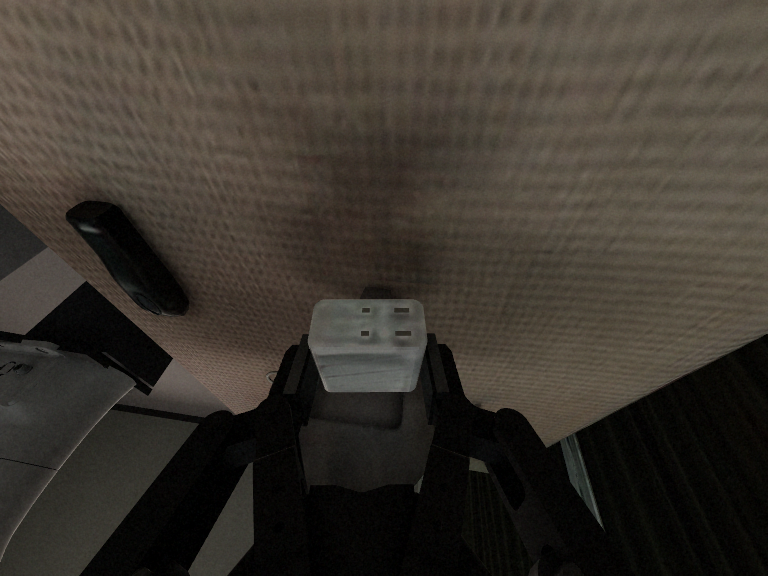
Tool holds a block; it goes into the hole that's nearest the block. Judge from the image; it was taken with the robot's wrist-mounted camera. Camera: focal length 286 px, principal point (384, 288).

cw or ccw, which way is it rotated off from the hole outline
ccw

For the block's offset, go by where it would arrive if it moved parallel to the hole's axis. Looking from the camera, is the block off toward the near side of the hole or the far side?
Far side

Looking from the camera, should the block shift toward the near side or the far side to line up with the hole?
Near side

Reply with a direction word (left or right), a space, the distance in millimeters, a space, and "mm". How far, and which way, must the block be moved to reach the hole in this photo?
left 9.4 mm
